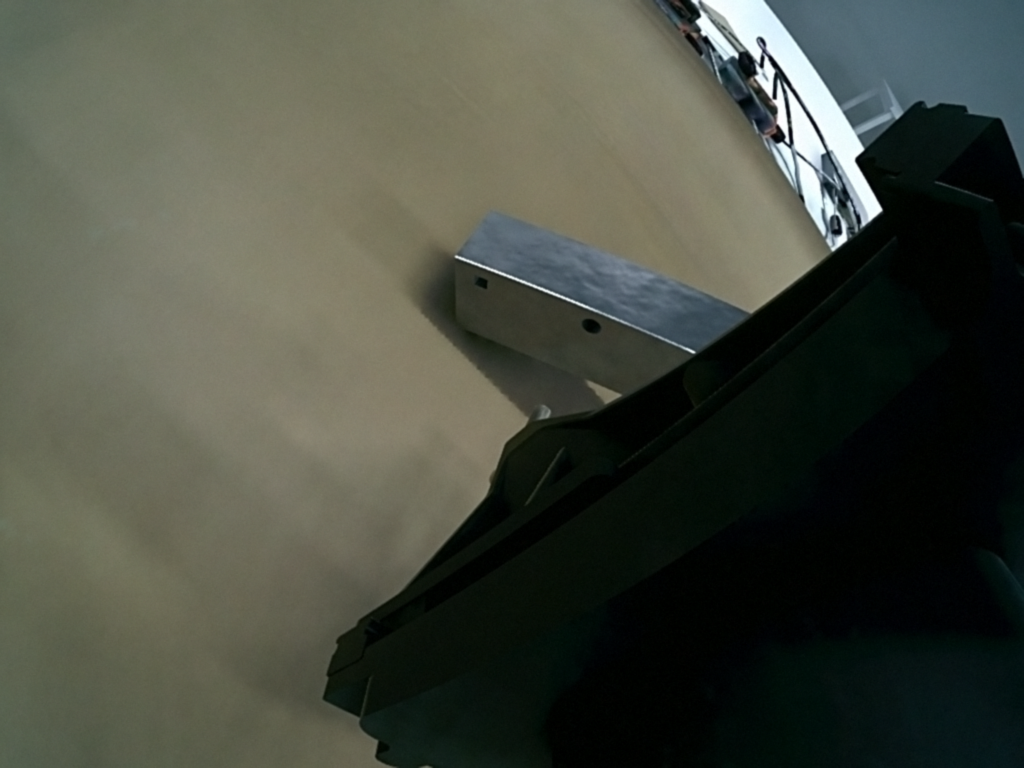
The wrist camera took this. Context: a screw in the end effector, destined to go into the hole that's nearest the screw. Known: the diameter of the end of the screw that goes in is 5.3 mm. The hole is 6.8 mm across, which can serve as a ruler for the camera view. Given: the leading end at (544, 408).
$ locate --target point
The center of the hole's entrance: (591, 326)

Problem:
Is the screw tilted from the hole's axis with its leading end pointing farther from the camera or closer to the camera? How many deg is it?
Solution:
Farther, 1°

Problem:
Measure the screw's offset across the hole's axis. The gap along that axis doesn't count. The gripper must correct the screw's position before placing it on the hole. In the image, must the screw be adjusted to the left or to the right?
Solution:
To the right

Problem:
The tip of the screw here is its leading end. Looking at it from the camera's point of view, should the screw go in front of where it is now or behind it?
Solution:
front

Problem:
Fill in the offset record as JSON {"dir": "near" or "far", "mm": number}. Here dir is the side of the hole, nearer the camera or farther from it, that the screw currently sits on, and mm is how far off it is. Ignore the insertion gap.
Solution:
{"dir": "far", "mm": 5.8}

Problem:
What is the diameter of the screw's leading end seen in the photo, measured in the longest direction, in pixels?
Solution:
18 px

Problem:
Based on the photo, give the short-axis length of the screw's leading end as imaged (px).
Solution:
9 px

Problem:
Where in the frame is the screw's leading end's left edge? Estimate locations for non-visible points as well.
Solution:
(536, 404)

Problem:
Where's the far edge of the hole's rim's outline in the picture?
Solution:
(588, 332)

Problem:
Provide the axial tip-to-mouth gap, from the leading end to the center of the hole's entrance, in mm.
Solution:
31.8 mm

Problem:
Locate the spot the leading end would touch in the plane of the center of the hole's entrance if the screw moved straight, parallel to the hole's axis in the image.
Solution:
(580, 333)
